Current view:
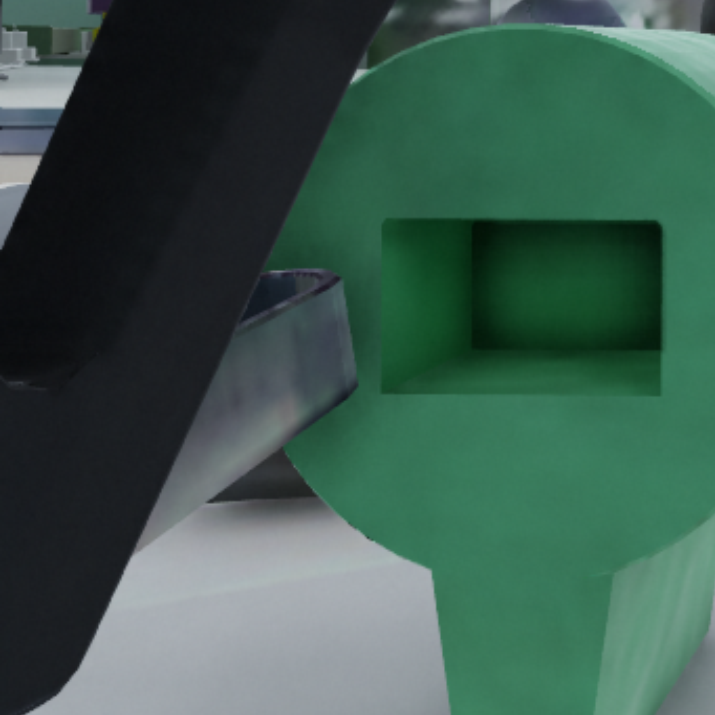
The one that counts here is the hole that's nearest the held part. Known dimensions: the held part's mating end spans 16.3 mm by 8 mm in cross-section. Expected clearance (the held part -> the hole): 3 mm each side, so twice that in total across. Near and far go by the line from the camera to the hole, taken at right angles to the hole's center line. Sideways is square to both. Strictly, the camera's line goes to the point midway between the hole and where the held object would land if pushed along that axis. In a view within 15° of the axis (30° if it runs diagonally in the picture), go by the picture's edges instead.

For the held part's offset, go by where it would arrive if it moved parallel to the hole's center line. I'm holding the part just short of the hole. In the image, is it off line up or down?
up
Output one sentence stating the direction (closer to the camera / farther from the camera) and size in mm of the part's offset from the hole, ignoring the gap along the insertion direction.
The part is 12.6 mm farther from the camera.
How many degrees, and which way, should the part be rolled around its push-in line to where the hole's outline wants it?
6° clockwise.
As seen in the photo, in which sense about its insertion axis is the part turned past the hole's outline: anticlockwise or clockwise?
anticlockwise
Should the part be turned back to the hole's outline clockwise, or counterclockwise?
clockwise
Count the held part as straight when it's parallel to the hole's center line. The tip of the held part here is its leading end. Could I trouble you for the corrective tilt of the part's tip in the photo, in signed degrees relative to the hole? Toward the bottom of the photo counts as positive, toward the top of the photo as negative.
+4°
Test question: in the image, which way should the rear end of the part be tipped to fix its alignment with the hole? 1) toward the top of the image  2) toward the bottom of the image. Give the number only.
1
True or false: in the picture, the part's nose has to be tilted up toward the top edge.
False
